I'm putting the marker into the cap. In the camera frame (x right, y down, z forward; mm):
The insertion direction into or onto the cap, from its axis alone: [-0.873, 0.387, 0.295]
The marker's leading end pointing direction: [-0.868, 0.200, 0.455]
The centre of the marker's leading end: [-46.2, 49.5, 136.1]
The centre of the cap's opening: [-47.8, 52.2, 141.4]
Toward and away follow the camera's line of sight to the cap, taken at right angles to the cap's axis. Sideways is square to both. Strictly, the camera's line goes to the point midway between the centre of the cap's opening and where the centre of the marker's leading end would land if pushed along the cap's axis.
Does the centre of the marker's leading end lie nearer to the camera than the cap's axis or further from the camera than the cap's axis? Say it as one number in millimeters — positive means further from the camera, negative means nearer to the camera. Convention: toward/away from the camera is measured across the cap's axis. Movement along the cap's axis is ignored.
-4.6
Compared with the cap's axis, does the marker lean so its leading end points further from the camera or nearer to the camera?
Further
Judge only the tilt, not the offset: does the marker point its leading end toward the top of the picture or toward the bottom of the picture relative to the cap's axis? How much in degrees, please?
11.8° up
